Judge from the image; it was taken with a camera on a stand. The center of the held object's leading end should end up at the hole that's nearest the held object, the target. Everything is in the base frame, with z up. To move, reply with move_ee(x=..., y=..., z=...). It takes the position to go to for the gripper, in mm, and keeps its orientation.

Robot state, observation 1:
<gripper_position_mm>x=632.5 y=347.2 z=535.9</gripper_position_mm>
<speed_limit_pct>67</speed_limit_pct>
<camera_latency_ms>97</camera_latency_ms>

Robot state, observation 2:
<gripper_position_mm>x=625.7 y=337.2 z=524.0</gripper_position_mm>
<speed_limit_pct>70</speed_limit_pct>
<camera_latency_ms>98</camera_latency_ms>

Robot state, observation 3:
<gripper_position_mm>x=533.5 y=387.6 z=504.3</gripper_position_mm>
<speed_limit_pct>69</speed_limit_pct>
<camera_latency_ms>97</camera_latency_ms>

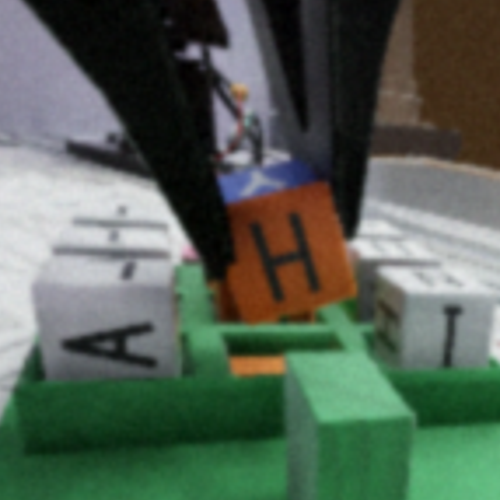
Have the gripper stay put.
move_ee(x=533.5, y=387.6, z=504.3)
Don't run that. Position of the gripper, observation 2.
x=625.7 y=337.2 z=524.0
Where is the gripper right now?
x=533.5 y=387.6 z=504.3
